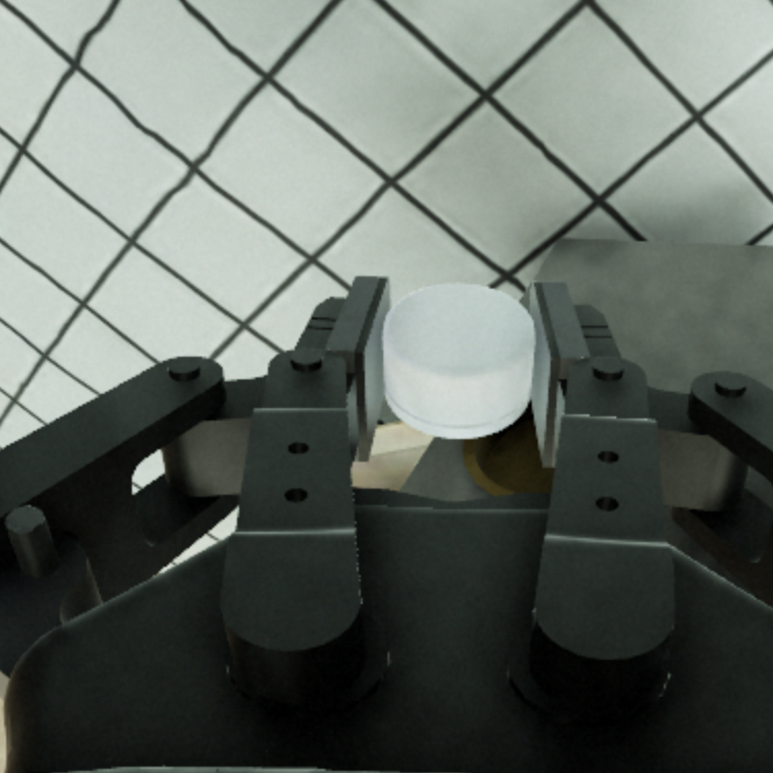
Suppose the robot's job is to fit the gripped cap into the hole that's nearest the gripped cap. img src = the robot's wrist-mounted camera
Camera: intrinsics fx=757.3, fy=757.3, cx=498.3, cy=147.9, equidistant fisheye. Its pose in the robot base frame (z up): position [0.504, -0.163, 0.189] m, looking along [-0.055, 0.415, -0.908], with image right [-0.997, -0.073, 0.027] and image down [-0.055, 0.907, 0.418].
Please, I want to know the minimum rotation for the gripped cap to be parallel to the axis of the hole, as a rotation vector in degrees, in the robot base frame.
[0, 0, 15]
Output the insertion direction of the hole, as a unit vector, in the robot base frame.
[-0.28, 0.96, 0.00]
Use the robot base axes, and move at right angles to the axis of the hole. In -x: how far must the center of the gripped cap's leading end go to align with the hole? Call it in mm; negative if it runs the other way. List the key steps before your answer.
Move right ≈ 15.5 mm, along [-0.95, -0.28, -0.17]
Move away from the camera ≈ -6.8 mm, along [0.16, 0.05, -0.99]
x: 15.5 × -0.95 + -6.8 × 0.16 = -15.8 mm
Answer: 15.8
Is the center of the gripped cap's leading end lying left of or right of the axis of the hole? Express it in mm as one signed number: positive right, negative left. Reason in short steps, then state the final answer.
Leading end at (457, 386), hole at (549, 435)
Gap along the axis ≈ 15.0 mm
Pushed straight in, it lands at (474, 434)
Its miss has a component of 71.4 px left
Scale that way ≈ 4.61 px/mm
Offset = 71.4 / 4.61 = 15.5 mm
Answer: -15.5
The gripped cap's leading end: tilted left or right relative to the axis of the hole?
left
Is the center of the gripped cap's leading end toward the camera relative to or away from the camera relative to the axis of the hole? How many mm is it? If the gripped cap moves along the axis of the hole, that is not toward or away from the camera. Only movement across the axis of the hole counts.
6.8 mm away
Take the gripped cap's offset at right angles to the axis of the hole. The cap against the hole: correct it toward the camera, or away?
toward the camera
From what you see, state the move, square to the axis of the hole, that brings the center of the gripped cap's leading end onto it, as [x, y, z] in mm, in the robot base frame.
[-15.8, -4.6, 4.1]
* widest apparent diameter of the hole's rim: 154 px
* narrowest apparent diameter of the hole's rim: 109 px
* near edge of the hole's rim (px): (569, 490)
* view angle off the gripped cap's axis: 47 deg
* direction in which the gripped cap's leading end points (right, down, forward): [-0.05, 0.91, 0.42]
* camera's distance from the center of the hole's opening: 16.6 cm
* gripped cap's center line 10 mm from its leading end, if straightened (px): (445, 351)
